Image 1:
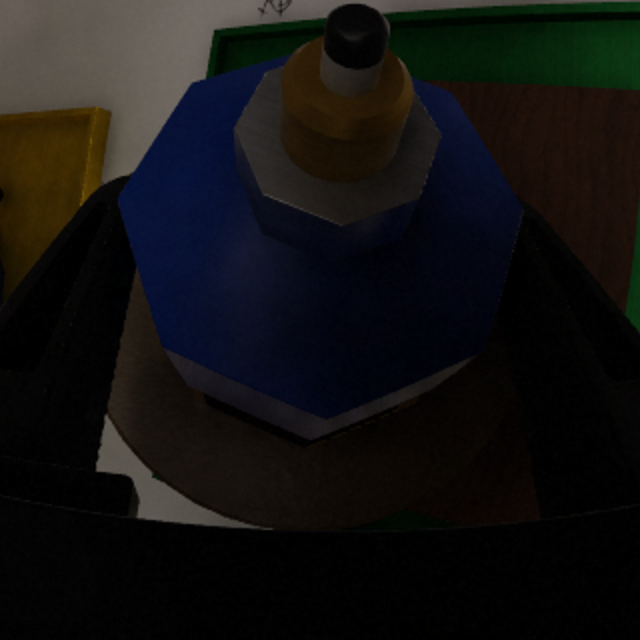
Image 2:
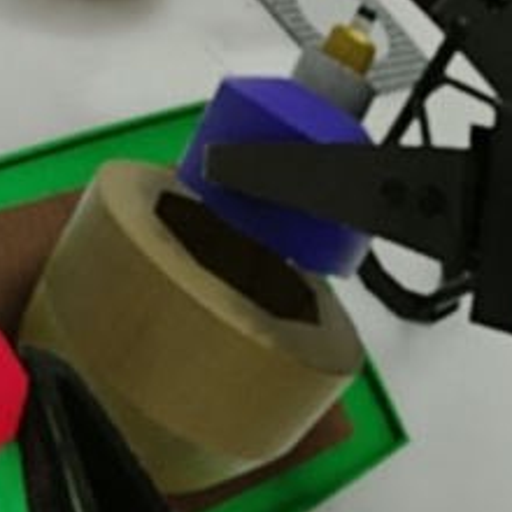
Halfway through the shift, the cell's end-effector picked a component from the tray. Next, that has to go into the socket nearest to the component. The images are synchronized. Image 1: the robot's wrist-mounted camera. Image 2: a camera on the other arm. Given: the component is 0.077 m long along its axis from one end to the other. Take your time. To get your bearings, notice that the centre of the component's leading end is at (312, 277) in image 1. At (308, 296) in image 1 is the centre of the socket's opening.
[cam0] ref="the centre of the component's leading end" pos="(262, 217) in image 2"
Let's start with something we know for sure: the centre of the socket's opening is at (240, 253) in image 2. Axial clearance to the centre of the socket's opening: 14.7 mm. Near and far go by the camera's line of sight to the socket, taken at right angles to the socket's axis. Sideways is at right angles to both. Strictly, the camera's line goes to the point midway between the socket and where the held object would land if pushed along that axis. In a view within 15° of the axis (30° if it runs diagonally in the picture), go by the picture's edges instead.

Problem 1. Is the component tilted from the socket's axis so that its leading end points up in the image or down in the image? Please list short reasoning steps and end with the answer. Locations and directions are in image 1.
Leading end at (312, 277)
50 mm back along its center line: (335, 153)
If it were straight, that would be at (329, 176)
The difference has a component of 22.9 px up in the image
At about 6.43 px/mm, that's 22.9 / 6.43 = 3.6 mm
Its rear end leans asin(3.6 / 50) = 4° that way, so its leading end points down in the image
Final answer: Down
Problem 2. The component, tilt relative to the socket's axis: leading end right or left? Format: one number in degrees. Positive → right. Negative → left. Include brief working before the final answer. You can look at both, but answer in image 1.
Leading end at (312, 277)
50 mm back along its center line: (335, 153)
If it were straight, that would be at (329, 176)
The difference has a component of 6.6 px right
At about 7.14 px/mm, that's 6.6 / 7.14 = 0.9 mm
Its rear end leans asin(0.9 / 50) = 1° that way, so its leading end points left
Final answer: -1
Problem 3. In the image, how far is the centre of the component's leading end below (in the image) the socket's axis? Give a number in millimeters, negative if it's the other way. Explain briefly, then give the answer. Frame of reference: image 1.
Leading end at (312, 277), socket at (308, 296)
Gap along the axis ≈ 14.7 mm
Pushed straight in, it lands at (308, 294)
Its miss has a component of 2.7 px up in the image
Scale that way ≈ 4.1 px/mm
Offset = 2.7 / 4.1 = 0.7 mm
Final answer: -0.7
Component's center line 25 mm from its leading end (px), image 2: (298, 151)
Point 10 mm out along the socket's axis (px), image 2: (256, 230)
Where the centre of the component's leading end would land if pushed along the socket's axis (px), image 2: (239, 252)
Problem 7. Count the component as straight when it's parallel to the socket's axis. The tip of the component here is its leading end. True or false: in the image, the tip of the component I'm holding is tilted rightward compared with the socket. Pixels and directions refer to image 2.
True
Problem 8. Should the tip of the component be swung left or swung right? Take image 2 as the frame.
It should be swung left.
